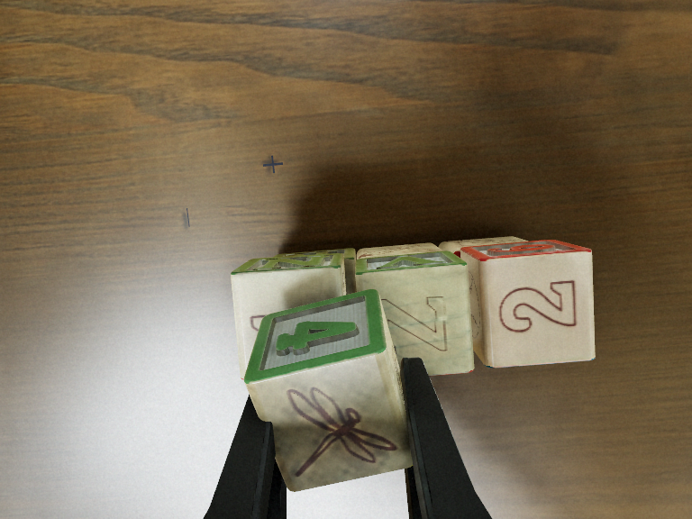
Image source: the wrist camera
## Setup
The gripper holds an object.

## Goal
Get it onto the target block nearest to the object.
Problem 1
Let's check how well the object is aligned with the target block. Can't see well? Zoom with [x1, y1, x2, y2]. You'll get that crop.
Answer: [150, 169, 500, 519]
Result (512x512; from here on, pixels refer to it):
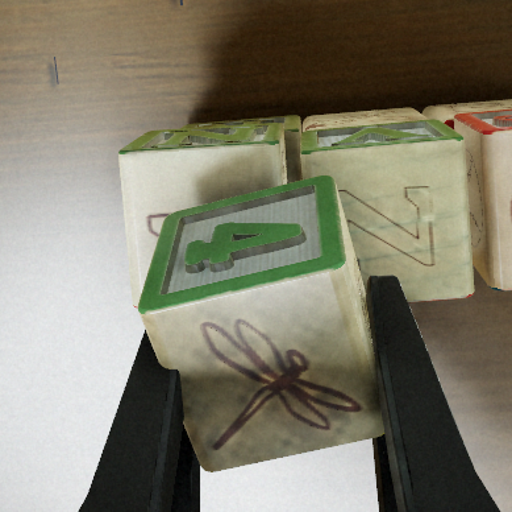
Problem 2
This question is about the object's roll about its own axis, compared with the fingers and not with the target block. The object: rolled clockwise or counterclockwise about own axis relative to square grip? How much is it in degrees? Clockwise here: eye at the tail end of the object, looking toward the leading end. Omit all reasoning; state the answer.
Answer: counterclockwise, 12 degrees
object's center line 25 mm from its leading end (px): (268, 355)
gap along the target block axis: 5.5 mm
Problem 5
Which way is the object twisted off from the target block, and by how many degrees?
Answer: Counterclockwise, 11°
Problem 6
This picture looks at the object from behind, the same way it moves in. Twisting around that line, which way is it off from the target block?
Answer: Counterclockwise.
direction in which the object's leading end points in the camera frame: [0.00, -0.37, 0.93]
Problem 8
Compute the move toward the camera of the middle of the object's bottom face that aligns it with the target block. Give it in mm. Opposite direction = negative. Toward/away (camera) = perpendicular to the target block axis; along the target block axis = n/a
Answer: 1.6
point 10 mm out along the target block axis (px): (196, 242)
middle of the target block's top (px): (203, 227)
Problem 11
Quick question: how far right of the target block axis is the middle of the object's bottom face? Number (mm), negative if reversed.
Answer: 13.7
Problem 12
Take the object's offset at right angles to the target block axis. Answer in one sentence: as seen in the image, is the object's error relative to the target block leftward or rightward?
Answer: Its error is rightward.
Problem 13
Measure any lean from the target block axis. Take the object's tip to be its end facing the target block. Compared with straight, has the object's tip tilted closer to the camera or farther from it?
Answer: Closer to the camera.
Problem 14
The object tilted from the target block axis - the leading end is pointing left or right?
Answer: left
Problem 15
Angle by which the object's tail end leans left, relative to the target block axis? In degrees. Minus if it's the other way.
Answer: -5
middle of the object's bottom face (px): (271, 266)
